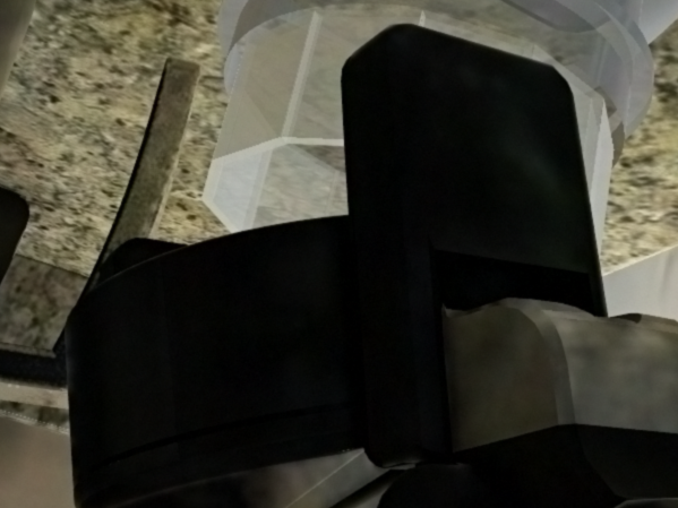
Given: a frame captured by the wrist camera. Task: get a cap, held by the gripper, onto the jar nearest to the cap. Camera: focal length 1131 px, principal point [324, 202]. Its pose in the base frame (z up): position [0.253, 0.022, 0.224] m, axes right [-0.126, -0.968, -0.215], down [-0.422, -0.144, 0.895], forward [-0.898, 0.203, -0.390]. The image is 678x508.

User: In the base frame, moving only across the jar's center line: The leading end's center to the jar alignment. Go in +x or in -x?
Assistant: -x
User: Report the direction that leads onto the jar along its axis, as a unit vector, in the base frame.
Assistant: [0.00, 0.00, -1.00]
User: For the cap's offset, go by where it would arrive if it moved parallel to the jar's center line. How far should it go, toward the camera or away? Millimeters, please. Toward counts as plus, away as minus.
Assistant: -6.2 mm
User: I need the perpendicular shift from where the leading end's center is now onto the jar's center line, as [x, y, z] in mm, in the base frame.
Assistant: [-7.4, -5.9, 0.0]
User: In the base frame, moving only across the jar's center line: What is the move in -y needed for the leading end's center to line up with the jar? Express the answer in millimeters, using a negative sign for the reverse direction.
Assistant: +5.9
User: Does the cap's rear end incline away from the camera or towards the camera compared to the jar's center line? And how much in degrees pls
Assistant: away, 1 degree
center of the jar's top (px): [395, 234]
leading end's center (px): [315, 302]
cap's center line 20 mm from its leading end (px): [342, 490]
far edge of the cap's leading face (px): [306, 363]
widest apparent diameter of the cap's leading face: 500 px
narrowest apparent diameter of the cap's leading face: 145 px
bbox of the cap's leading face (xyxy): [65, 207, 560, 369]
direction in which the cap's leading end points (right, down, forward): [-0.14, -0.92, 0.37]
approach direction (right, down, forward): [0.22, -0.90, 0.39]
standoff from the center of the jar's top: 12.4 mm
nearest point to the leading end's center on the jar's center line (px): [374, 333]
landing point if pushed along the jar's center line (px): [339, 200]
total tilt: 21 degrees
